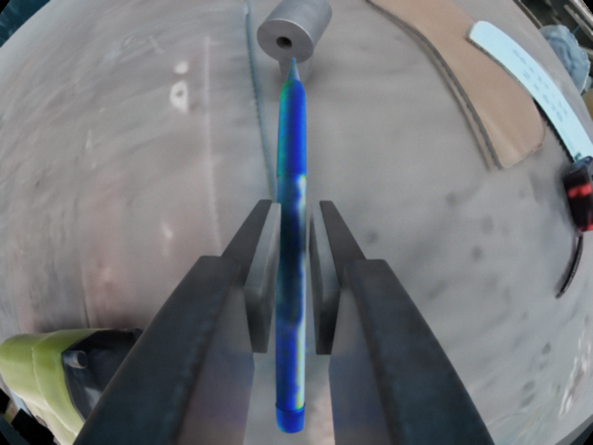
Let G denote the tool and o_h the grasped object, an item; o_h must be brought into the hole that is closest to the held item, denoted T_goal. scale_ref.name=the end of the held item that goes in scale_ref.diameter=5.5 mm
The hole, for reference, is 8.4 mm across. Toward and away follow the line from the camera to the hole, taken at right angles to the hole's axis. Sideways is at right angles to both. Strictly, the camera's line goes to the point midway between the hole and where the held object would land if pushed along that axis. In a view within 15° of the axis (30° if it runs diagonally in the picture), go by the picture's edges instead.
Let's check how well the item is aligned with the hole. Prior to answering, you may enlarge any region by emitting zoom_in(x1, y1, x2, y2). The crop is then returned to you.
zoom_in(240, 20, 340, 120)
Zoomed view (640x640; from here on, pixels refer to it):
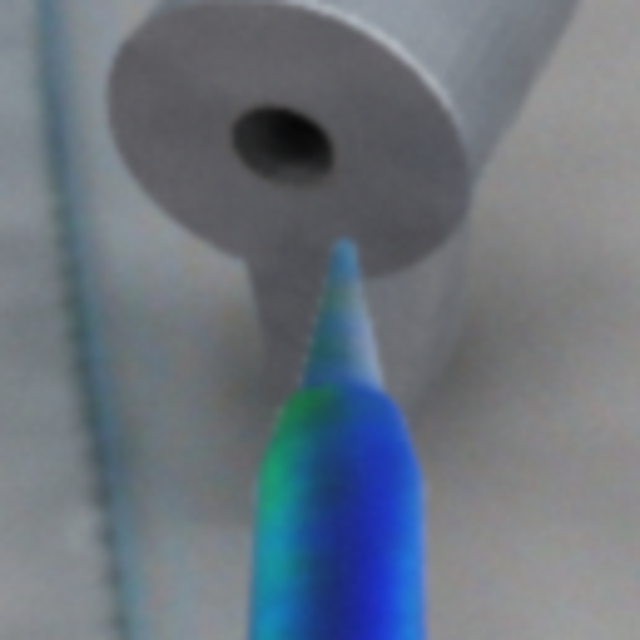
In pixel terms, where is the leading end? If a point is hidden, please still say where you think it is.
(343, 246)
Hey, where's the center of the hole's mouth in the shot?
(282, 147)
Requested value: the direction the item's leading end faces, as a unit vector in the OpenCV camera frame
[0.01, -0.99, 0.15]
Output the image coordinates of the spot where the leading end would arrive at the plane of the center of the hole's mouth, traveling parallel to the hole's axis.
(379, 183)
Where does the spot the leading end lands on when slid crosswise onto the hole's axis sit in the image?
(242, 209)
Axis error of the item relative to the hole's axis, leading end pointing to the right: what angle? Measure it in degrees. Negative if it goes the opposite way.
-17.9
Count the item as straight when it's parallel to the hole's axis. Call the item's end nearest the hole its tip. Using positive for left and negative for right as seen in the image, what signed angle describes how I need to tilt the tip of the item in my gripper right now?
-17.9°
